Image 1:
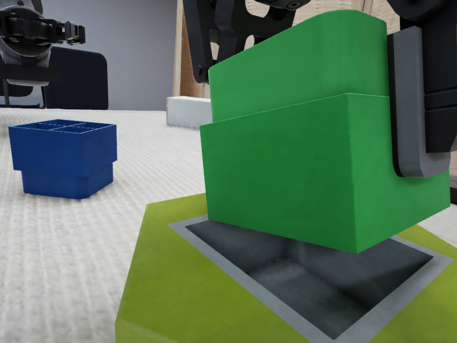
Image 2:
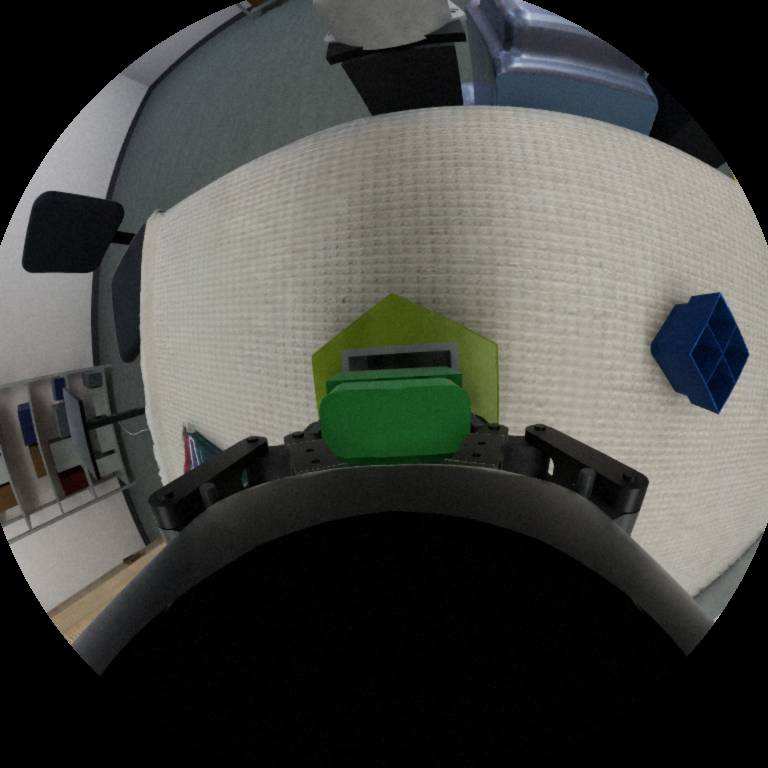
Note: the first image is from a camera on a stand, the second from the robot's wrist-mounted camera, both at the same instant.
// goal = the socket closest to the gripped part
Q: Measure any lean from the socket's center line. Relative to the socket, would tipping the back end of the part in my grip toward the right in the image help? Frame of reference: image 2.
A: No
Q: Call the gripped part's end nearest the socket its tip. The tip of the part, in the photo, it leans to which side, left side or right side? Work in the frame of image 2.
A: left
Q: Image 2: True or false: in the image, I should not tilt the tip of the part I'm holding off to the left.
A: True
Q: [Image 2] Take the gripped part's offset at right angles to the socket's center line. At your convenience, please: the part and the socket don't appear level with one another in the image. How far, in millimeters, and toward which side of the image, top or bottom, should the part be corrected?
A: Toward the top, 7.2 mm
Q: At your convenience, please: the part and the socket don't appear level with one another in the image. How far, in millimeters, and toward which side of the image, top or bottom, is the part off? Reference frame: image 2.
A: Toward the bottom, 7.2 mm
